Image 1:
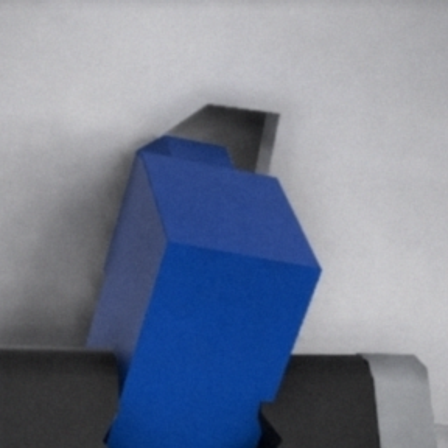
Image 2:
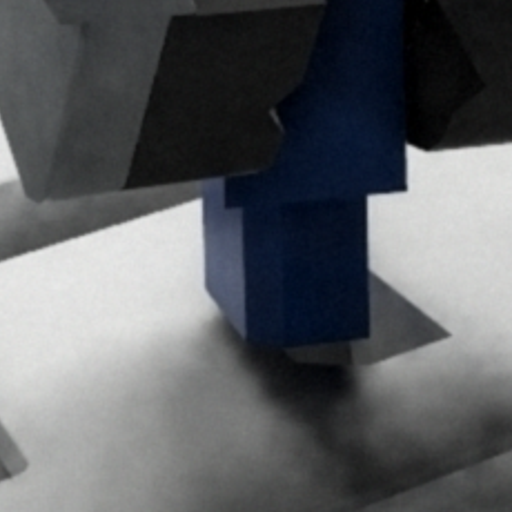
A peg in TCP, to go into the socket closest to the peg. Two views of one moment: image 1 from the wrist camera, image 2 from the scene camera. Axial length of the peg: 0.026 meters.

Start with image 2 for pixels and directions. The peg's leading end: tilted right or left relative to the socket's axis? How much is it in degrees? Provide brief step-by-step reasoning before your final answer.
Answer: Leading end at (280, 308)
10 mm back along its center line: (276, 168)
If it were straight, that would be at (259, 177)
The difference has a component of 18.4 px right
At about 14.56 px/mm, that's 18.4 / 14.56 = 1.3 mm
Its tail end leans asin(1.3 / 10) = 7° that way, so its leading end points left
Answer: 7 degrees left
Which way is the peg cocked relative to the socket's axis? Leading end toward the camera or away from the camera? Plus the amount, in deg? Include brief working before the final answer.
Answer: If it were straight, the peg would be seen about 63° from end-on
It's seen about 72° from end-on
Its tail end leans 72 - 63 = 9° away from the camera, so its leading end points toward the camera
Answer: 9 degrees toward
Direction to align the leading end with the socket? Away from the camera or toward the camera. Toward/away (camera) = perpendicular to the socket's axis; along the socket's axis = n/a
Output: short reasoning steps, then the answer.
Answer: Image 2: leading end at (280, 308), socket at (327, 307)
Image 1: leading end at (160, 218), socket at (208, 196)
Let g be the gap along the axis, d the offset away from image 2's camera, and s the offset to the right in image 2
s ≈ -3.3 mm
In image 2 it looks 0.4 mm out along the axis: 0.89 g + 0.45 d + 0.01 s = 0.4
In image 1 it looks 2.2 mm out along the axis: 0.51 g - 0.77 d + 0.39 s = 2.2
Solving: g = 2.1 mm, d = -3.2 mm
Answer: Away
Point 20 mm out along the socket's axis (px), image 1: (203, 320)
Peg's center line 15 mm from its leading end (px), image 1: (184, 298)
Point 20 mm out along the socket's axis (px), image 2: (286, 46)
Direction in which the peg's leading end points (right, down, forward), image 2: [0.03, 0.99, 0.14]
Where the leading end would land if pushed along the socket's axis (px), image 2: (285, 335)
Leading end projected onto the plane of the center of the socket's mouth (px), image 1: (161, 207)
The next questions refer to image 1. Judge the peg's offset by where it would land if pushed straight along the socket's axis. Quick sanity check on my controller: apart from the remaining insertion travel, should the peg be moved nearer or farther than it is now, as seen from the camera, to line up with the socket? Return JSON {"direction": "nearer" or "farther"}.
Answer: {"direction": "nearer"}
